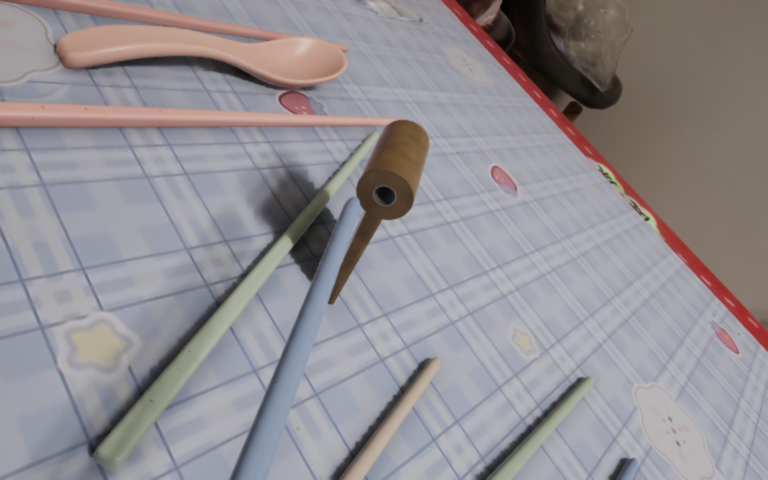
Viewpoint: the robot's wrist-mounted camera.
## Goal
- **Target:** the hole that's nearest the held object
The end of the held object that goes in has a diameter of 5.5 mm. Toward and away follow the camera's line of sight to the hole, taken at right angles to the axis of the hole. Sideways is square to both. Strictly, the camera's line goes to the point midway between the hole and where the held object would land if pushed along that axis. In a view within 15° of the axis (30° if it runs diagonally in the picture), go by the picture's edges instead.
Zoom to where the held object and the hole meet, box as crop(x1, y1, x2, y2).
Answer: crop(300, 140, 420, 260)
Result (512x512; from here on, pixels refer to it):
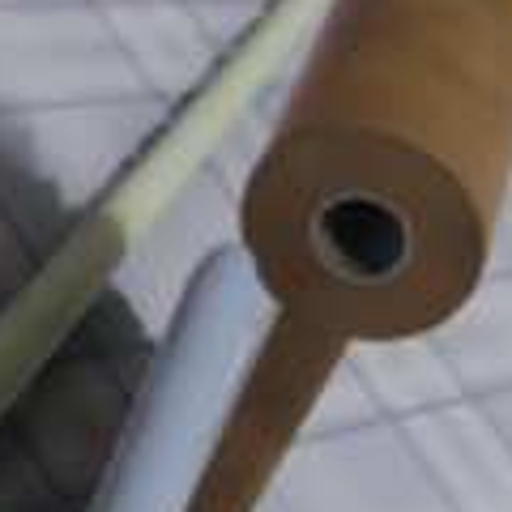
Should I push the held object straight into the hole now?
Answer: Not yet. Swing the held object's back end 2.2° to the left, pivoting on its leading end. Move the held object 8.4 mm to the right. Then guide it straight in.
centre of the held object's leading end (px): [236, 249]
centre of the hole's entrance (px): [361, 238]
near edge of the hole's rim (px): [377, 202]
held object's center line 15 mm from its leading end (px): [192, 365]
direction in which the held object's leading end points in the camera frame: [0.16, -0.60, 0.78]
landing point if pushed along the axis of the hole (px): [262, 193]
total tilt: 2.2°
